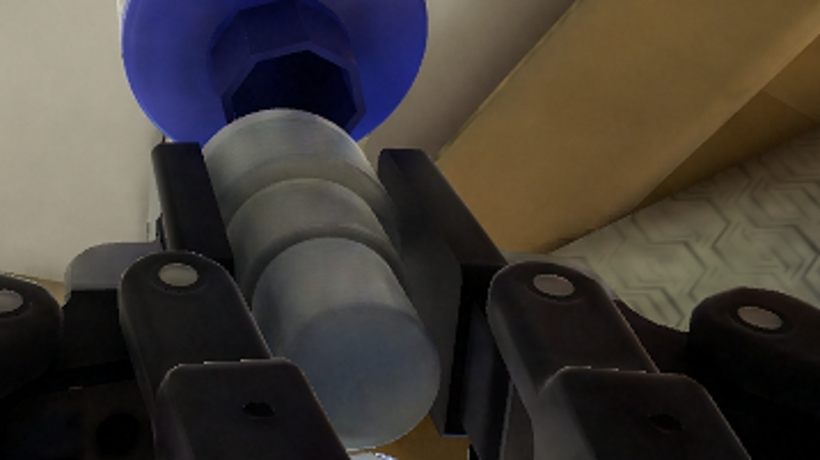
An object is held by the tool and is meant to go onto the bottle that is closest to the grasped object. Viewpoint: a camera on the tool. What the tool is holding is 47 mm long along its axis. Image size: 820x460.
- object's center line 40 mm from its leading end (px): (339, 341)
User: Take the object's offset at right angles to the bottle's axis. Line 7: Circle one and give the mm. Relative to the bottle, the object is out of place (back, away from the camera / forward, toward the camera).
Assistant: Back, away from the camera, 6.6 mm
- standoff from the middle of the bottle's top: 11.9 mm
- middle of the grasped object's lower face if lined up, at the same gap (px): (308, 152)
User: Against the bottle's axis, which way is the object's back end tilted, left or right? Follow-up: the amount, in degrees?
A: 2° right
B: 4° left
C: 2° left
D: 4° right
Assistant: D
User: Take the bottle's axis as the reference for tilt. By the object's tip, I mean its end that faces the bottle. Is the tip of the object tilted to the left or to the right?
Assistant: The tip is tilted to the left.
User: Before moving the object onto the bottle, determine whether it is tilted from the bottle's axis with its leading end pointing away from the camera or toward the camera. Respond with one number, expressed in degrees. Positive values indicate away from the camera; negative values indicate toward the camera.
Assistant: +14
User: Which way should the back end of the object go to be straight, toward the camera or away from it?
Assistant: Away from the camera, by 14°.
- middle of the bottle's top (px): (293, 105)
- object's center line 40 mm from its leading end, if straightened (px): (335, 416)
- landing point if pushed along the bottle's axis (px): (265, 149)
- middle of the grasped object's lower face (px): (278, 198)
